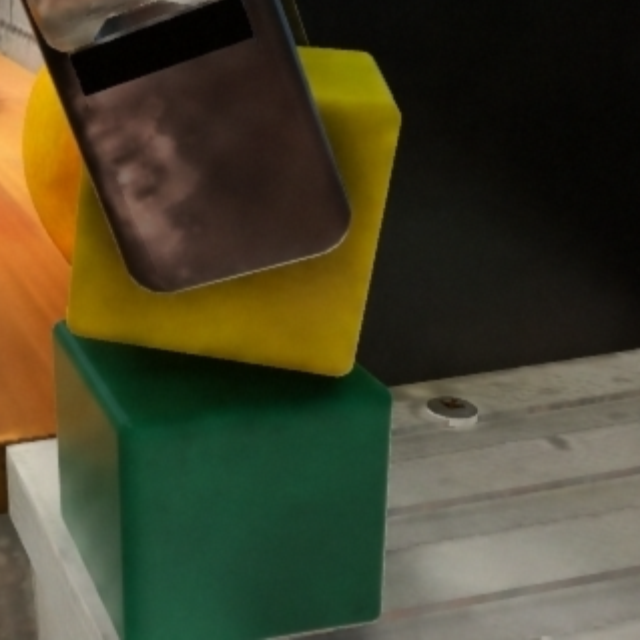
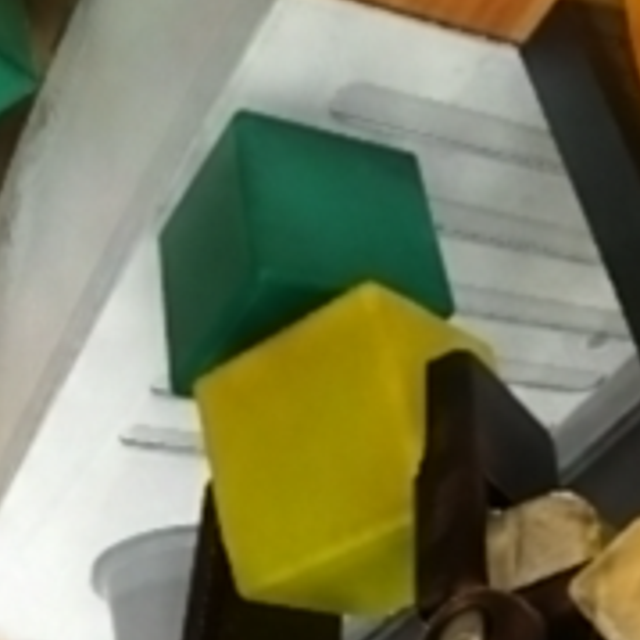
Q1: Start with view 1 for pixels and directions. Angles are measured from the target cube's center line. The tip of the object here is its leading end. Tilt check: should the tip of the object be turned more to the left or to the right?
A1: right

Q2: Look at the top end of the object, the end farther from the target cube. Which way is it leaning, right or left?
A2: Right

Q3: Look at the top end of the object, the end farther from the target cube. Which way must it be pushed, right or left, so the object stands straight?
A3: Left

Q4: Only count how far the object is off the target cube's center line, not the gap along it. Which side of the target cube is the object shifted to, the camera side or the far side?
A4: The far side, 5.0 mm.

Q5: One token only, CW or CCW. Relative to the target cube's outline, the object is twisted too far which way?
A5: CW
